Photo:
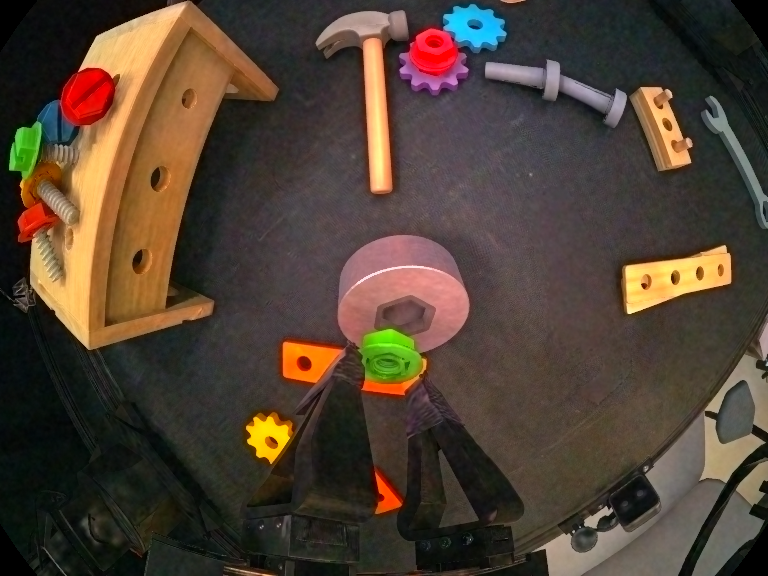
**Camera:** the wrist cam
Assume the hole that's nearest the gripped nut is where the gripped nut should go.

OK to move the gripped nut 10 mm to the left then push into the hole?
No. That move goes the wrong way. Tilt the gripped nut's back end 5.5 degrees to the right, pivoting on its leading end. Move the gripped nut 10 mm to the right. Then push it straight in.
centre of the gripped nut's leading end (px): [387, 345]
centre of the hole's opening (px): [404, 318]
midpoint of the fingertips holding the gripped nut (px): [386, 360]
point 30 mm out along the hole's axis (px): [411, 366]
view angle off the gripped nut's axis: 53.2 degrees
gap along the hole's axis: 17 mm
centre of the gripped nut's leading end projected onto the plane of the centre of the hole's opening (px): [385, 320]
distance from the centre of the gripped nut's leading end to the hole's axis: 10 mm
